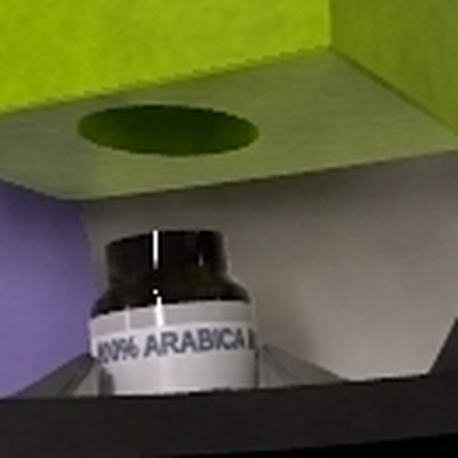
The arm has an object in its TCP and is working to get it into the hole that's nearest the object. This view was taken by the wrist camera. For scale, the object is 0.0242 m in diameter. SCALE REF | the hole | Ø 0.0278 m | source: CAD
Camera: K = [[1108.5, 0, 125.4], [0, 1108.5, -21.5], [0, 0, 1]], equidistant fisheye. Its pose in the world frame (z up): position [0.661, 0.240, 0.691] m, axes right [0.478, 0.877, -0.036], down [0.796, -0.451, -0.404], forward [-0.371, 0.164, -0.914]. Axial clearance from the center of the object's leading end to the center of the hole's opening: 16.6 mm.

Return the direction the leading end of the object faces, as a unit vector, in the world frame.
[-0.91, 0.40, -0.02]
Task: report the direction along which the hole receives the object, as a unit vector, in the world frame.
[-0.85, 0.52, 0.00]
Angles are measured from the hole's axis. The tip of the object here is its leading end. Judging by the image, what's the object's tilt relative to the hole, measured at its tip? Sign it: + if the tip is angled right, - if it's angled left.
-7.7°
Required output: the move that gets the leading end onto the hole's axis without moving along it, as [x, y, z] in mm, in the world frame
[-0.2, -0.3, 2.2]
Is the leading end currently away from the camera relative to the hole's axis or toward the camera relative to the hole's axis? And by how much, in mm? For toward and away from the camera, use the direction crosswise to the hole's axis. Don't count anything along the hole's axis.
2.2 mm away
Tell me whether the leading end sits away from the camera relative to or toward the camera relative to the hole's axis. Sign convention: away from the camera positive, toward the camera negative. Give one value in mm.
2.2
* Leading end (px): (164, 243)
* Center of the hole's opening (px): (167, 132)
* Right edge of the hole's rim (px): (259, 135)
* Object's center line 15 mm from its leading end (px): (174, 342)
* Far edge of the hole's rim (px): (166, 155)
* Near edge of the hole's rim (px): (168, 105)
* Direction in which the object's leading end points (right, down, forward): [-0.08, -0.90, 0.42]
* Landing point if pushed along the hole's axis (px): (169, 136)
